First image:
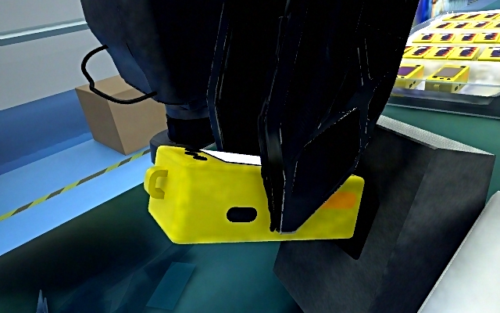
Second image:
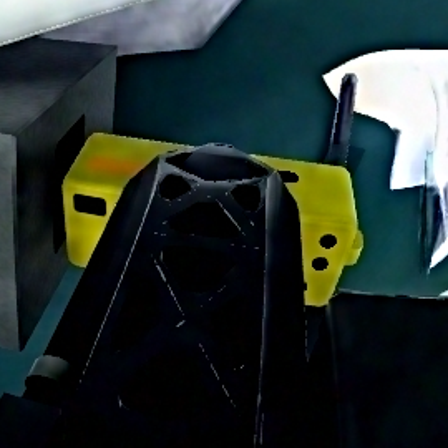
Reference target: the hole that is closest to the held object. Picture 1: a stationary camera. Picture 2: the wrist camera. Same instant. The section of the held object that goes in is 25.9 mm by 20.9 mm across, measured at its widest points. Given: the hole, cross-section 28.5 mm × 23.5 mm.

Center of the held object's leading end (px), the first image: [333, 198]
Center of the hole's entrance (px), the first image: [339, 211]
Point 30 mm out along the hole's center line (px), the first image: [268, 212]
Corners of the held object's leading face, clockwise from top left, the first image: [315, 163], [368, 178], [355, 239], [305, 213]
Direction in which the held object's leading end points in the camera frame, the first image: [0.85, 0.10, 0.51]
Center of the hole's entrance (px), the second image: [70, 182]
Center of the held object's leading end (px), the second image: [77, 198]
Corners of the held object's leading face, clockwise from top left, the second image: [89, 129], [92, 212], [66, 265], [58, 179]
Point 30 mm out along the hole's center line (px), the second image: [195, 202]
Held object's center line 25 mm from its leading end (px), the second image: [184, 216]
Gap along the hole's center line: 3.2 mm
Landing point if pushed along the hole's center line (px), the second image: [64, 195]
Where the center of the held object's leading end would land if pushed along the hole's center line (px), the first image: [340, 198]

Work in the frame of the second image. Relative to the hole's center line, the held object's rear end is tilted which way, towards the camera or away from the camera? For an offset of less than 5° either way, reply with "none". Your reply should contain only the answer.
none

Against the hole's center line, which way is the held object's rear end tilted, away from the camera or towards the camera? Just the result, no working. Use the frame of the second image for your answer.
Towards

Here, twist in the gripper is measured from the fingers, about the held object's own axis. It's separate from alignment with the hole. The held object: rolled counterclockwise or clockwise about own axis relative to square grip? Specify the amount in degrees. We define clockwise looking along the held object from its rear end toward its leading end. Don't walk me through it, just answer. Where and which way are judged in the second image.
7° counterclockwise

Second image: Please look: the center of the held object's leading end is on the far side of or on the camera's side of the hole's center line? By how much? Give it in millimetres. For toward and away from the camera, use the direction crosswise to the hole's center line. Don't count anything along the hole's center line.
3.1 mm to the camera's side

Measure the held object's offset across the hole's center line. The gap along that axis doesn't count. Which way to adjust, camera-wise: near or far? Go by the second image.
Far.

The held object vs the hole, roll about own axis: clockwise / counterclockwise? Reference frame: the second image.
Counterclockwise

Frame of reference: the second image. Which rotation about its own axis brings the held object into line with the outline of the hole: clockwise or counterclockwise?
Clockwise

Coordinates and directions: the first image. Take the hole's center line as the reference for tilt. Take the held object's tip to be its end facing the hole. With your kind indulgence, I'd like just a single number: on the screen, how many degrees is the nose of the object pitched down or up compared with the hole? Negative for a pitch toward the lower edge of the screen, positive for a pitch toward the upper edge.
-2°

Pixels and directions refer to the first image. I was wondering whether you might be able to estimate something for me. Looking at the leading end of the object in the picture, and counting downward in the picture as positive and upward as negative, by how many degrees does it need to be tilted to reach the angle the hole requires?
-2°

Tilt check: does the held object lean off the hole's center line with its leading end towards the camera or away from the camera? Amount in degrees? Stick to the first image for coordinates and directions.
2° away

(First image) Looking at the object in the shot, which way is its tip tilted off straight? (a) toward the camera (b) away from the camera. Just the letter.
b
